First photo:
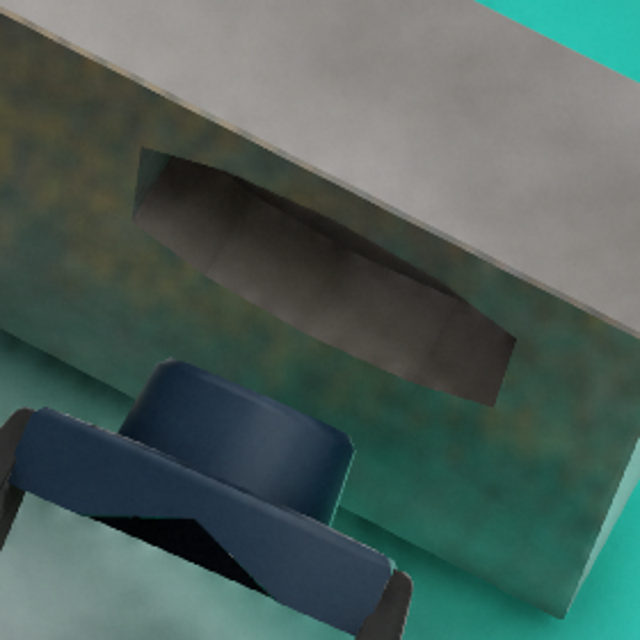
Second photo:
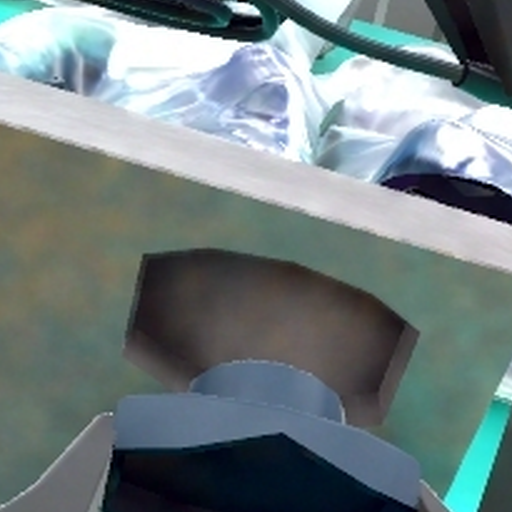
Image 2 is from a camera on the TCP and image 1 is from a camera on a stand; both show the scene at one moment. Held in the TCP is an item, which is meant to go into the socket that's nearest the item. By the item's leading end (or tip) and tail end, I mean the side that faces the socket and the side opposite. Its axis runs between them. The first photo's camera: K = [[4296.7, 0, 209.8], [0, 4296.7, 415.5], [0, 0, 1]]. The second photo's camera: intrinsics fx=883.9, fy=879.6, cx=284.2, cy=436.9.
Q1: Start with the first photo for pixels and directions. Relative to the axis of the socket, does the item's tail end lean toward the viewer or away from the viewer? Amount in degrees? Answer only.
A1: away, 21°
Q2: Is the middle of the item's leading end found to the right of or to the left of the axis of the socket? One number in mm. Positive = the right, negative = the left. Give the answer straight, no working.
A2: 1
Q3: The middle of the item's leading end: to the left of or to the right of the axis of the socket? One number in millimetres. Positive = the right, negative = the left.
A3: 1
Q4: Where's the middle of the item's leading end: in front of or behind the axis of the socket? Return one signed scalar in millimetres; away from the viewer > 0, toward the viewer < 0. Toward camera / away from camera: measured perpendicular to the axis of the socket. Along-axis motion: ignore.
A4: 2
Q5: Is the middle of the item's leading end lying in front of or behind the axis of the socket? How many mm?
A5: behind, 2 mm
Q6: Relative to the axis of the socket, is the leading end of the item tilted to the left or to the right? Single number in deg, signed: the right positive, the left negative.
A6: -7
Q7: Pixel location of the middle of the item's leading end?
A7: [260, 397]
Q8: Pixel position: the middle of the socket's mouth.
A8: [319, 278]
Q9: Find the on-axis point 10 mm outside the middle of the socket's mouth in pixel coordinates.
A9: [284, 338]
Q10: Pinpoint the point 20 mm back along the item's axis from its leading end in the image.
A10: [199, 537]
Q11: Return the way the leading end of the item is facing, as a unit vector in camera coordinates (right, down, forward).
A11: [0.40, -0.91, 0.02]
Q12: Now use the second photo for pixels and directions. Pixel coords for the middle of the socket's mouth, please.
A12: [268, 344]
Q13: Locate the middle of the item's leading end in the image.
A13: [266, 400]
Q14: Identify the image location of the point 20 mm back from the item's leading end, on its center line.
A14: [257, 493]
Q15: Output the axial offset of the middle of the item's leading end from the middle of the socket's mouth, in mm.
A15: 18 mm
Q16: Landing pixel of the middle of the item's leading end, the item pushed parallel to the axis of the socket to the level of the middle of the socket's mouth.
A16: [270, 355]
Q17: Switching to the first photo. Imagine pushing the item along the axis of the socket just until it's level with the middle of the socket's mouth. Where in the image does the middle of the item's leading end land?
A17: [324, 289]
